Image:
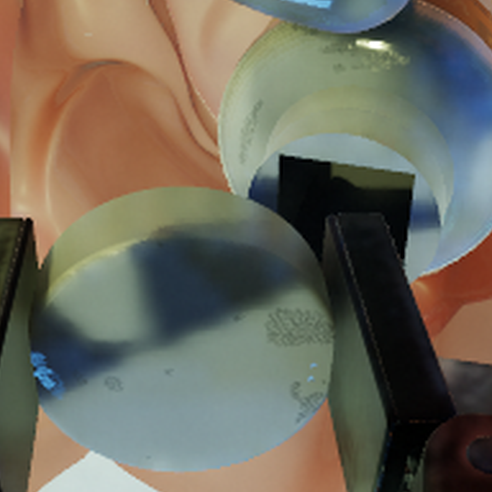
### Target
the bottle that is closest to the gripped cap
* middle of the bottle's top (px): [341, 222]
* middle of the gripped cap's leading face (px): [180, 314]
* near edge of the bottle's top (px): [380, 142]
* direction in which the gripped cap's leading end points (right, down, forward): [-0.08, -0.47, 0.88]
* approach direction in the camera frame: [0.29, -0.48, 0.83]
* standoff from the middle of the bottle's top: 29 mm
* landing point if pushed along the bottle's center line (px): [240, 203]
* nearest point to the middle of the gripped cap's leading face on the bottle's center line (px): [300, 340]

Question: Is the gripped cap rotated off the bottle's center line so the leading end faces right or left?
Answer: left

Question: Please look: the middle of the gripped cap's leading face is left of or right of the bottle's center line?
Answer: left

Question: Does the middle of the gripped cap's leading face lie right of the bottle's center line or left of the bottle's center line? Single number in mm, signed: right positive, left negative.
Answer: -16

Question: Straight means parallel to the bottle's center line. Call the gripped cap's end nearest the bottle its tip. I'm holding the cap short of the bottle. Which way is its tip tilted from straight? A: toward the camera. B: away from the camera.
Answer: B
